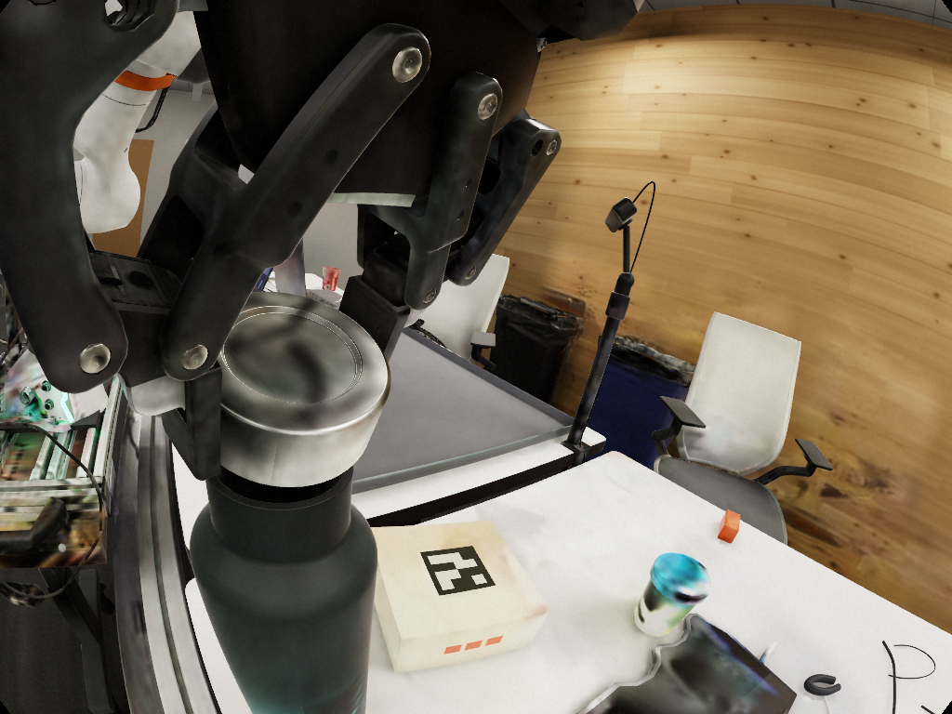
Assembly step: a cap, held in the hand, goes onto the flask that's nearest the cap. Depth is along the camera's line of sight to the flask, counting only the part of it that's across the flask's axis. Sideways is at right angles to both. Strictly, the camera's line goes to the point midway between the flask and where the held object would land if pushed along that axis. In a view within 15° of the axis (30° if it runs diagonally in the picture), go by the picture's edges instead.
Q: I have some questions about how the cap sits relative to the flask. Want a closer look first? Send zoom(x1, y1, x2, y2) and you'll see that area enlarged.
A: zoom(150, 260, 420, 530)
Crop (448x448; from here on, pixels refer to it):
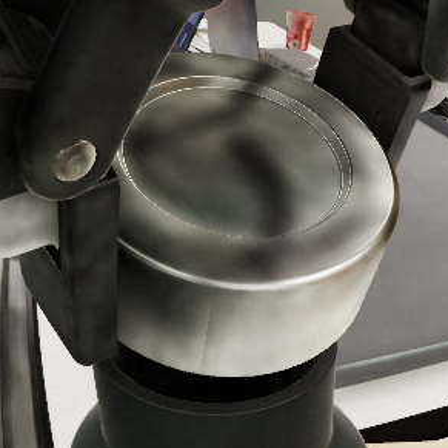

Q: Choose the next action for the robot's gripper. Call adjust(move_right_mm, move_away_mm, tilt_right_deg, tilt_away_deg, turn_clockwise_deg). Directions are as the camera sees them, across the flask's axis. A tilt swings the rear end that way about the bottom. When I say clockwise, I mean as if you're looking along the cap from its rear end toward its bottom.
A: adjust(-0.5, 0.0, -7, 20, 0)
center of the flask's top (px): [212, 329]
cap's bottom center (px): [215, 242]
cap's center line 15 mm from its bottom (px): [228, 178]
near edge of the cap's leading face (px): [209, 378]
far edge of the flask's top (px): [212, 267]
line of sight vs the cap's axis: 44°

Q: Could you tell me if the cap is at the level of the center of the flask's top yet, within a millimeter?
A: no
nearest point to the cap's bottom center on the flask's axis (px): [212, 242]
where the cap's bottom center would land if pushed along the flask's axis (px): [215, 329]
